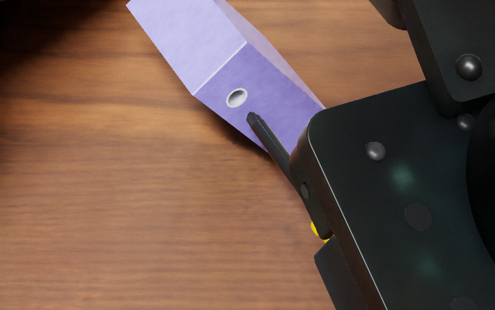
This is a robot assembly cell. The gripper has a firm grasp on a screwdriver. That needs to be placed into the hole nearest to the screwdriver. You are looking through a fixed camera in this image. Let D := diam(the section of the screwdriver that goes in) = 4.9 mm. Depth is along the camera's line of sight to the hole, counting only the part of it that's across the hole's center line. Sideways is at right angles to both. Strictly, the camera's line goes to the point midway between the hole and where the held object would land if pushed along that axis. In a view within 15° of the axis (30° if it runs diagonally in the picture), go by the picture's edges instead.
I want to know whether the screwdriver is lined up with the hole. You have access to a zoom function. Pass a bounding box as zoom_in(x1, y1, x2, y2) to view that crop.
zoom_in(190, 80, 320, 210)
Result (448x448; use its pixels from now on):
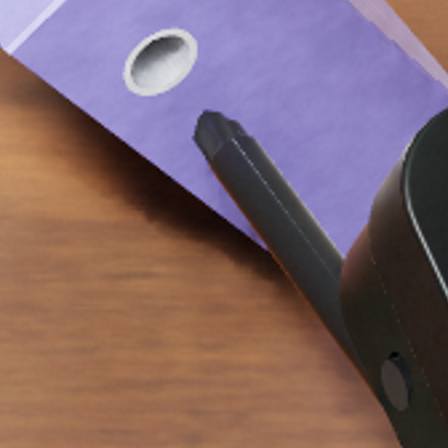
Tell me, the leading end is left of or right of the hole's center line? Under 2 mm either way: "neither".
neither
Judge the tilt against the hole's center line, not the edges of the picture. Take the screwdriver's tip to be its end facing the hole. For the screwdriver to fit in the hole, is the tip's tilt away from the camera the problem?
No
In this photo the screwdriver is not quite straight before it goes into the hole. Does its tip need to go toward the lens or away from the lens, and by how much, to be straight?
Away from the lens, 2°
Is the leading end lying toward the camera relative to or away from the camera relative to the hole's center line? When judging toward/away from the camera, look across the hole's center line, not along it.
away
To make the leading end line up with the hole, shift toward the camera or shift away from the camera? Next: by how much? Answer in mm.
5.1 mm toward
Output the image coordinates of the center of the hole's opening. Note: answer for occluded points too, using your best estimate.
(160, 62)
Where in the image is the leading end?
(204, 115)
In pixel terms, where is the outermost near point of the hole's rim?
(146, 44)
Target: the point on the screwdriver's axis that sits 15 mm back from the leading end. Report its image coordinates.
(283, 222)
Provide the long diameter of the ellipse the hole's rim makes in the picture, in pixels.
66
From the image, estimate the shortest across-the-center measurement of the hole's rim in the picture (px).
44
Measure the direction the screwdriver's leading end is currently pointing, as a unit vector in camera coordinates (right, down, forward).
[-0.46, -0.65, 0.61]
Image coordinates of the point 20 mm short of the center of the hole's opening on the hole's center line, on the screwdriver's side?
(267, 199)
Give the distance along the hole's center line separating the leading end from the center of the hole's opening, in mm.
3.6
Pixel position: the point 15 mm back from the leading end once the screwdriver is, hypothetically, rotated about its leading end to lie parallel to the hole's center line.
(284, 218)
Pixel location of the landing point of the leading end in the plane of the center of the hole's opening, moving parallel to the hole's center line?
(185, 91)
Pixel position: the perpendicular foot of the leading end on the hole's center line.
(179, 86)
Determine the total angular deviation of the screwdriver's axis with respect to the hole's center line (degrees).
2
